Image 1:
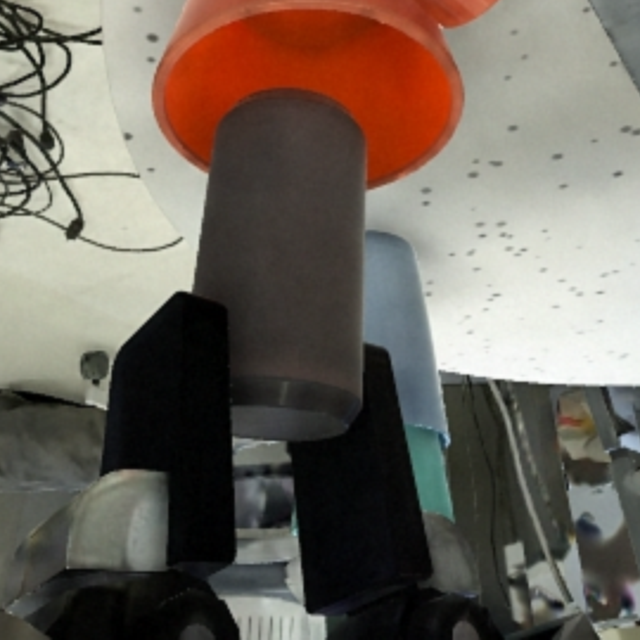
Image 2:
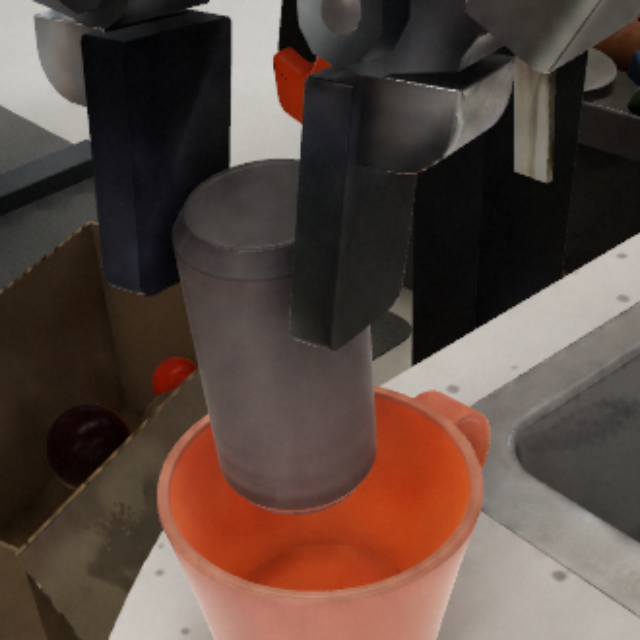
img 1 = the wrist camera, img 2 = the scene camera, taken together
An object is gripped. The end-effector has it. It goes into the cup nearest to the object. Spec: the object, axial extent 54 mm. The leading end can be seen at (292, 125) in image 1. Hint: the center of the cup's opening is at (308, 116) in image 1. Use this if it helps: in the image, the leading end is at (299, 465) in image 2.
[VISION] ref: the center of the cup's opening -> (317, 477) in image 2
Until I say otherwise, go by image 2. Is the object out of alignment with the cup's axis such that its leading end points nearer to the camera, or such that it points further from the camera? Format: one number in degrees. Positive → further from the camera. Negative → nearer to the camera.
+4
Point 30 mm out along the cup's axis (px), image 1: (307, 257)
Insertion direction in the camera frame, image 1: [-0.01, -0.82, 0.57]
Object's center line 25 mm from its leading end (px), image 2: (284, 357)
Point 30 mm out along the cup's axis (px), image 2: (310, 339)
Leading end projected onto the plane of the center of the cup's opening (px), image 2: (300, 477)
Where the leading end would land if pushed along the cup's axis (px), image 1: (292, 114)
